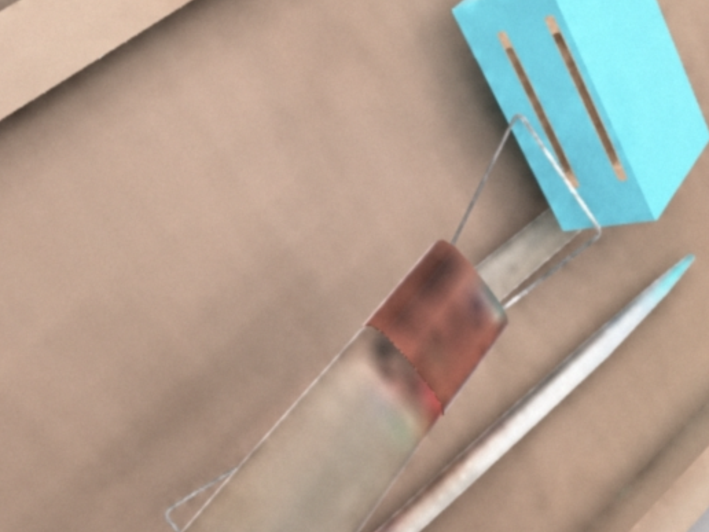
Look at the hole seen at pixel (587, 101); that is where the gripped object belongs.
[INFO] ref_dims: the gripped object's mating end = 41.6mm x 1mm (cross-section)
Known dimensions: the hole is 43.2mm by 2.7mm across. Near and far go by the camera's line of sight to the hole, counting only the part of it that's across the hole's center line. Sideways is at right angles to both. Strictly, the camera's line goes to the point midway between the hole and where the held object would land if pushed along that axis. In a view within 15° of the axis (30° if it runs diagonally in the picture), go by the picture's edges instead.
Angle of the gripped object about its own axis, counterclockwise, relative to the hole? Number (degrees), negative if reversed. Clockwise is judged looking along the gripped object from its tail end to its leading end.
10

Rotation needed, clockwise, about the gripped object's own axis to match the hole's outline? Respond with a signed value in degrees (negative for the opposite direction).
10

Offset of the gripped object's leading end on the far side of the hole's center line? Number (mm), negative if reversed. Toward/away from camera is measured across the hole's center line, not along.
4.9

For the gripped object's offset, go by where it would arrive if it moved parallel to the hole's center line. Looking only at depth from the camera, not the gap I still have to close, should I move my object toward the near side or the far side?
Toward the near side.
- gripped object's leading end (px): [562, 172]
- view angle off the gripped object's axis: 44°
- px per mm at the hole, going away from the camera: 2.9
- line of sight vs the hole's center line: 40°
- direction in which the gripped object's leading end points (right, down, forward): [0.54, -0.62, 0.57]
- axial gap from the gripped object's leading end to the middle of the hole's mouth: 23.0 mm
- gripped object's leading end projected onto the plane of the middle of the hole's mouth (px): [597, 127]
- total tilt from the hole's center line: 0°
